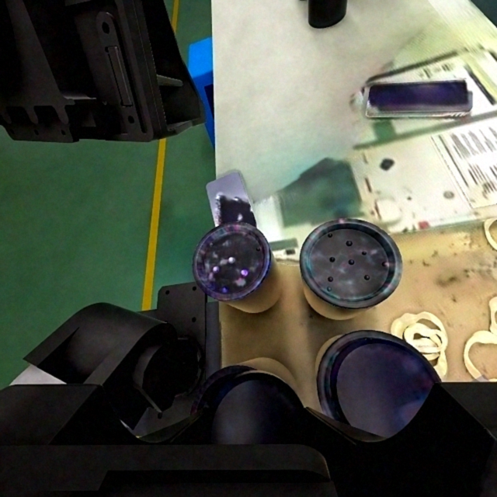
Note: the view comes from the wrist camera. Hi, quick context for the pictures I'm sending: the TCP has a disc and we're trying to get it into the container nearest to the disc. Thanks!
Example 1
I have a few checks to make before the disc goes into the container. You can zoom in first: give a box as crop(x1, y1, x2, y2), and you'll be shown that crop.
crop(90, 237, 350, 497)
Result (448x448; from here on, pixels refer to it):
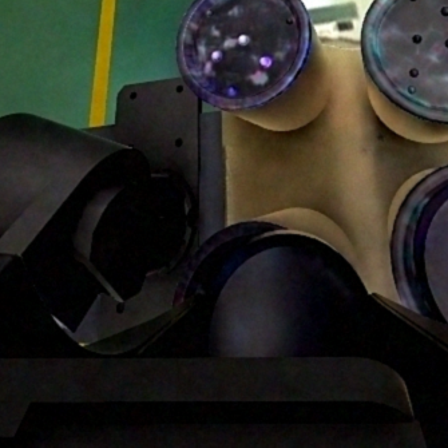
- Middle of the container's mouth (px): (253, 327)
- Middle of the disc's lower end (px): (287, 321)
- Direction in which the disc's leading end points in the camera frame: [0.00, 0.40, 0.92]
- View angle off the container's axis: 22.9°
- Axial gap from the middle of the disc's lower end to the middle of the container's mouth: 9 mm
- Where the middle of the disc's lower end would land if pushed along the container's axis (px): (292, 314)
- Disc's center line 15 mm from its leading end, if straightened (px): (277, 336)
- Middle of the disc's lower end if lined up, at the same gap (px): (246, 335)

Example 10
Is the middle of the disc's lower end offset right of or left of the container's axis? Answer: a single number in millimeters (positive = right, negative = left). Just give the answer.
15

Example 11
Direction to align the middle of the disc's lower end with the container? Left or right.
Left

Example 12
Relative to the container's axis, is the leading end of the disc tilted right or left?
Left

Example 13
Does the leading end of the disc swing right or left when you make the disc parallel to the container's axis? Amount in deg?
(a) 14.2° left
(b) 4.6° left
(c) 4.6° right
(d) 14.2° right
d

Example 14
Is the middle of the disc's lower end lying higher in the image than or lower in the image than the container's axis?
Higher

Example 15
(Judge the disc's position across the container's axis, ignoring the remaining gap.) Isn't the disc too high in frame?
Yes
